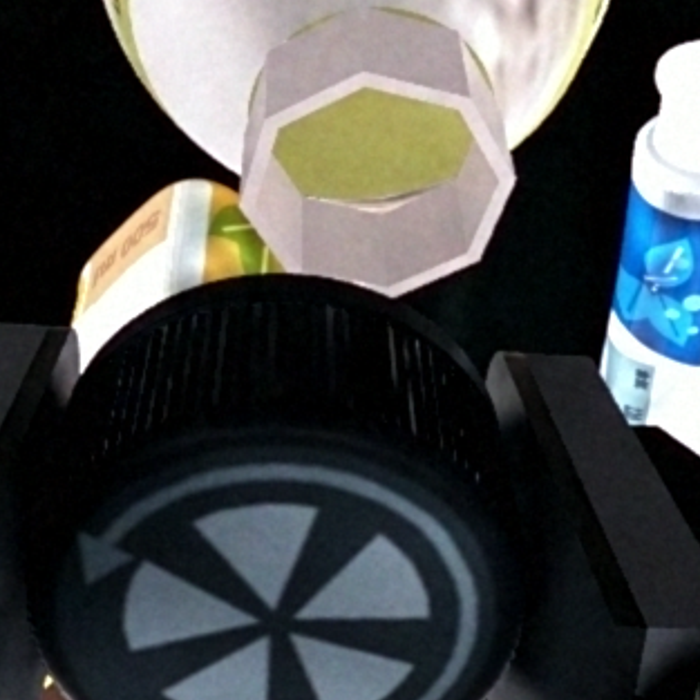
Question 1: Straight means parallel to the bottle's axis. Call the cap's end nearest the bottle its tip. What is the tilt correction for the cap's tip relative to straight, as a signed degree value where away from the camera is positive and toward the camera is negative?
-10°
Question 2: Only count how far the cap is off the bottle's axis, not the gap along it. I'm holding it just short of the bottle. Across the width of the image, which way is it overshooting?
To the left.
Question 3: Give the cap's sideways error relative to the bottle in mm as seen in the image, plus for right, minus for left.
-8.1 mm
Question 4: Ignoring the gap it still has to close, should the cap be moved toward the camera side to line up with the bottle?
No
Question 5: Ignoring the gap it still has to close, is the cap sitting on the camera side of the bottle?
Yes
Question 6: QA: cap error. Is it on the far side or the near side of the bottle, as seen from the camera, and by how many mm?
Near side, 1.0 mm
